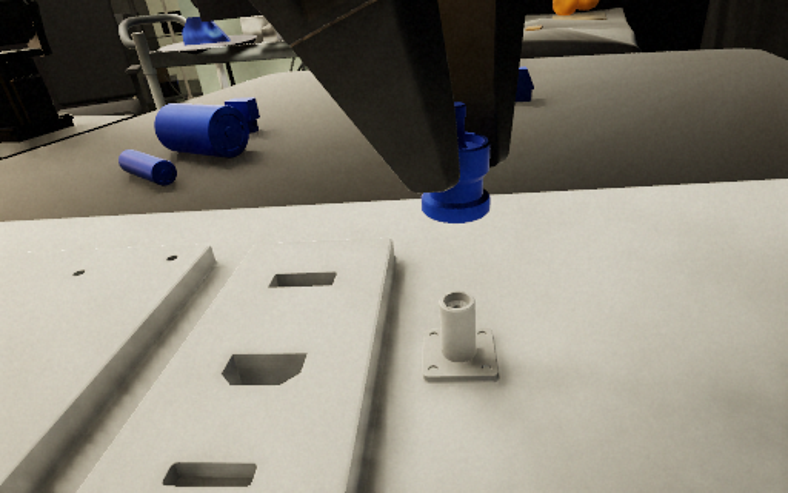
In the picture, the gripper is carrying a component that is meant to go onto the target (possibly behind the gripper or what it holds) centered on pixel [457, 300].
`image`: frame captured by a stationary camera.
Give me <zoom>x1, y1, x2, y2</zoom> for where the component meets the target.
<zoom>320, 50, 610, 340</zoom>
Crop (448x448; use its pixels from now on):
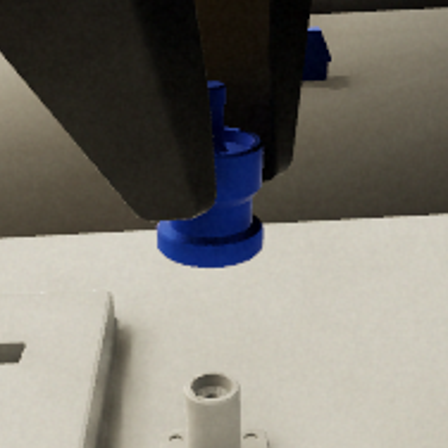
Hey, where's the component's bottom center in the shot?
[209, 246]
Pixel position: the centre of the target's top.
[211, 385]
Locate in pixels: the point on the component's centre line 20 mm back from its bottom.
[210, 101]
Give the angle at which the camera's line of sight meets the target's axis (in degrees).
55°
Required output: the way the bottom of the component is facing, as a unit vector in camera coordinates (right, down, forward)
[0.05, 0.88, 0.48]
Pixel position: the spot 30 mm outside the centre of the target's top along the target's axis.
[204, 196]
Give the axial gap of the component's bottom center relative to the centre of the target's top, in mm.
21.7 mm
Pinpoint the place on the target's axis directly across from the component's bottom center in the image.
[206, 254]
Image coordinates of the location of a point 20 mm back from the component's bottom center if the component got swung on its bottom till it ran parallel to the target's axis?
[204, 101]
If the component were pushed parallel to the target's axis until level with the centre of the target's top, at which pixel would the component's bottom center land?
[214, 376]
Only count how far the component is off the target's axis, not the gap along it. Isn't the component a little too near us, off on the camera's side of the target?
No
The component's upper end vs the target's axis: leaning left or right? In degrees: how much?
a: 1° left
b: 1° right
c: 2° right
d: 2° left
c
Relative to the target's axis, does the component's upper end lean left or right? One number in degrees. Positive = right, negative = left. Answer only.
2
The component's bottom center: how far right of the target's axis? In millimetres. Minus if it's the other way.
0.4
